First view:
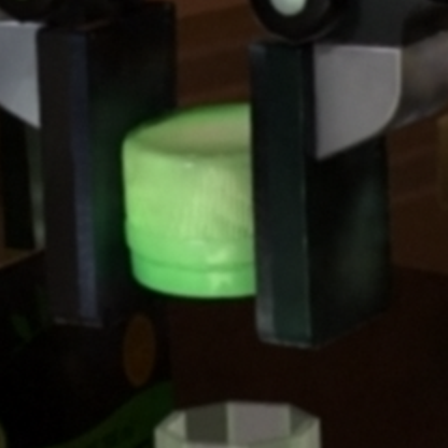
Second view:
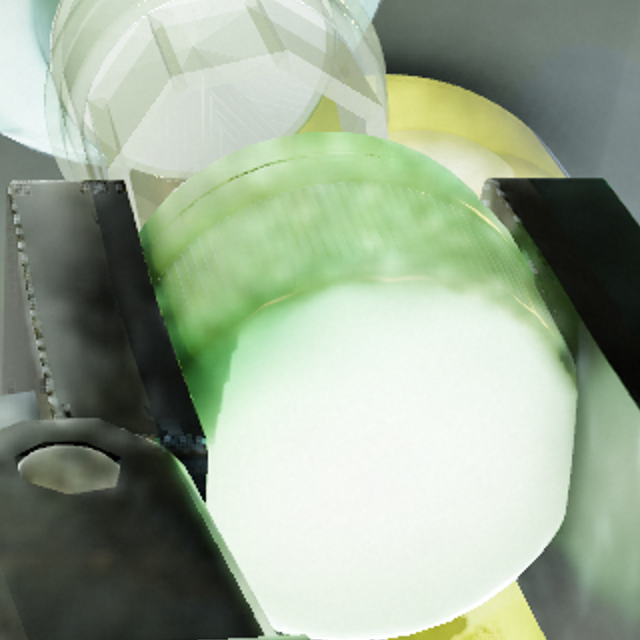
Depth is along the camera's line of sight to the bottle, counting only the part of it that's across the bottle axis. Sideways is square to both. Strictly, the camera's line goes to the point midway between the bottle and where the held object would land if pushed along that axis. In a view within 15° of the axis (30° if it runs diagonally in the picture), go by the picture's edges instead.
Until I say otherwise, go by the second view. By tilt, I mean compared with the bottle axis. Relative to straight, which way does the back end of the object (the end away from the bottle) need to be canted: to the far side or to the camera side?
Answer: Camera side
